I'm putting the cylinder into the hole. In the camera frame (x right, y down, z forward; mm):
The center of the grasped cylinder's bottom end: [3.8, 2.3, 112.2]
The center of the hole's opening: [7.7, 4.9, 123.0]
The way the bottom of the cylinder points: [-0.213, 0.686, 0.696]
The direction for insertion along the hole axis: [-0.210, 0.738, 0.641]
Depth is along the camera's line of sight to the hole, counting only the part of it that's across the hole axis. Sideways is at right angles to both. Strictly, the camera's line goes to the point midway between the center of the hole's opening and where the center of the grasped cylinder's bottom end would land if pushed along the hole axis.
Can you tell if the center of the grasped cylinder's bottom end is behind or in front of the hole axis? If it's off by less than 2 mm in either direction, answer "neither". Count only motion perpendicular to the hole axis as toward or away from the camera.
In front
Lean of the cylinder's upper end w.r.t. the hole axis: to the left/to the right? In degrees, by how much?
1 deg right
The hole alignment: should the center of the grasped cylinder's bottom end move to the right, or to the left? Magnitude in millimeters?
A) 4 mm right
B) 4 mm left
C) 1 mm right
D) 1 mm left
A
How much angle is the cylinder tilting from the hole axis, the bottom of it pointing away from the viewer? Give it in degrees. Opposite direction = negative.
4
